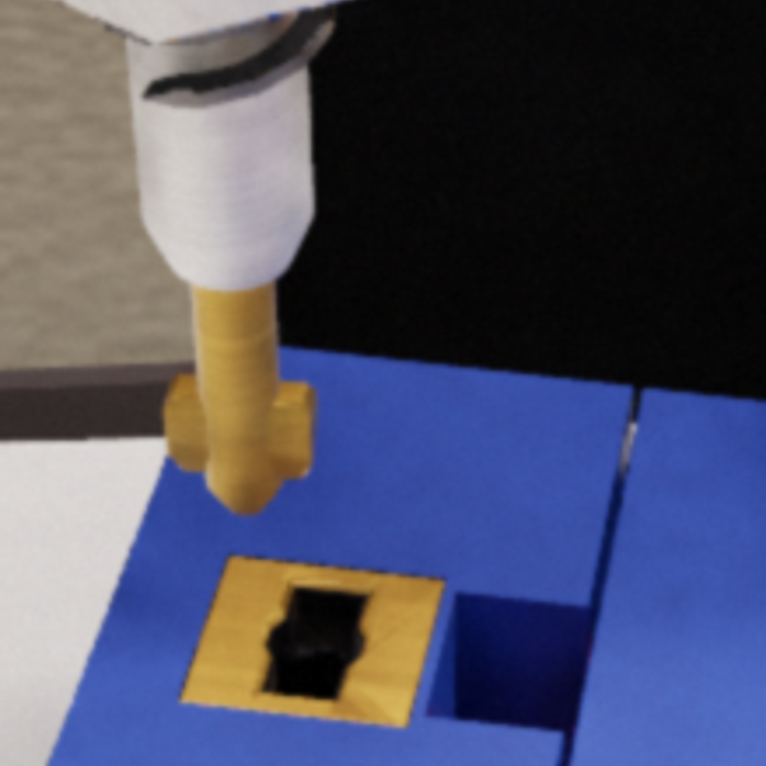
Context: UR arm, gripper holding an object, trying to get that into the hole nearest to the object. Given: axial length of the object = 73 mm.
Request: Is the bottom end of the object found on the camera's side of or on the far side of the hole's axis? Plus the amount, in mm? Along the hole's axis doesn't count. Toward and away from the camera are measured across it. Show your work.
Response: Bottom at x=247, y=504, hole at x=315, y=638
Gap along the axis ≈ 11.4 mm
Pushed straight in, it lands at x=252, y=615
Its miss has a component of 25.5 px away from the camera
Scale that way ≈ 8.29 px/mm
Offset = 25.5 / 8.29 = 3.1 mm
Answer: 3.1 mm to the far side
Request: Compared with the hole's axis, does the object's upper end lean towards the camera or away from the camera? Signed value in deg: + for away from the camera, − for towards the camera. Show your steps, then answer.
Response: If it were straight, the object would be seen about 51° from end-on
It's seen about 46° from end-on
Its upper end leans 51 - 46 = 5° towards the camera, so its bottom points away from the camera
Answer: -5
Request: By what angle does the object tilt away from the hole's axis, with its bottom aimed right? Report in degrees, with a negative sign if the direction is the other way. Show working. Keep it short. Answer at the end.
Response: Bottom at x=247, y=504
30 mm back along its center line: x=227, y=198
If it were straight, that would be at x=232, y=177
The difference has a component of 5.3 px left
At about 14.31 px/mm, that's 5.3 / 14.31 = 0.4 mm
Its upper end leans asin(0.4 / 30) = 1° that way, so its bottom points right
Answer: 1
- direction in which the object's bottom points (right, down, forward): [-0.07, 0.70, 0.71]
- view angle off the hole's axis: 48°
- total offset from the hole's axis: 5.8 mm
